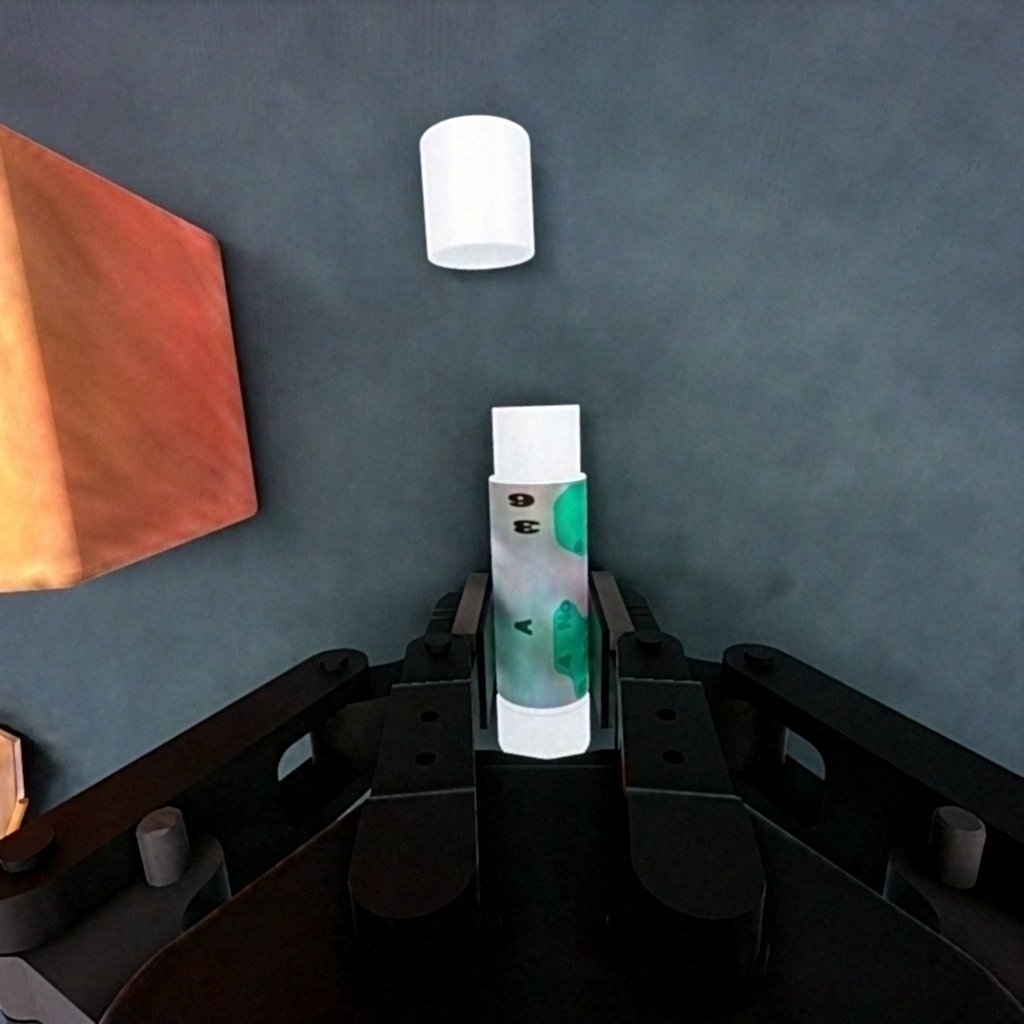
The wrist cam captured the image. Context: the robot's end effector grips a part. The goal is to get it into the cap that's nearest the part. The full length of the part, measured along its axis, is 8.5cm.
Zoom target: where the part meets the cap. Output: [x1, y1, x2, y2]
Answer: [250, 160, 840, 750]
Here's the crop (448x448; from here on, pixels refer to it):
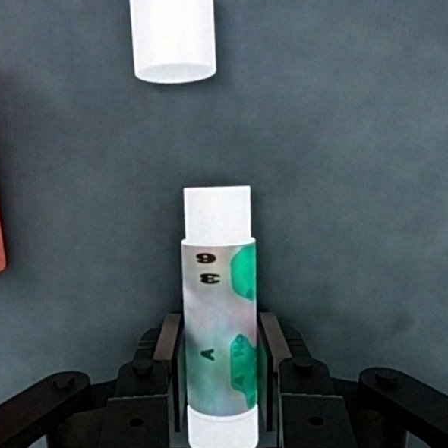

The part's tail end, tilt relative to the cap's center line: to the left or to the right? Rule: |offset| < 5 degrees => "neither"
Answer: neither

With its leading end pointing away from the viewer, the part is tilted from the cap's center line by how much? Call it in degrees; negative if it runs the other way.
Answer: 0

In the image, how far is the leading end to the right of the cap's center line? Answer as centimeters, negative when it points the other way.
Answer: 1.06

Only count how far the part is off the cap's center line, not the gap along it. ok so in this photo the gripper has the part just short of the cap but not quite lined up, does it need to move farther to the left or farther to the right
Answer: farther to the left

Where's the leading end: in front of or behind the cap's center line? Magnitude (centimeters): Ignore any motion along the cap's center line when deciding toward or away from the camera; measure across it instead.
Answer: Behind, 0.15 cm

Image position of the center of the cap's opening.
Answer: [175, 73]

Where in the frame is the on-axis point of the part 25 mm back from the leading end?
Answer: [218, 267]

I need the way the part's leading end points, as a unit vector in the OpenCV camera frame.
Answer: [-0.03, -0.98, -0.17]

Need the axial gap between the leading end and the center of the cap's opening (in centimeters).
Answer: 3.33 cm

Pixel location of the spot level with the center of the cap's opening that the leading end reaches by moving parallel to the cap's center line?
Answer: [211, 73]

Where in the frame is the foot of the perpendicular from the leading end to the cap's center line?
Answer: [182, 188]

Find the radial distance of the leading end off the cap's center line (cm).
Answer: 1.07 cm
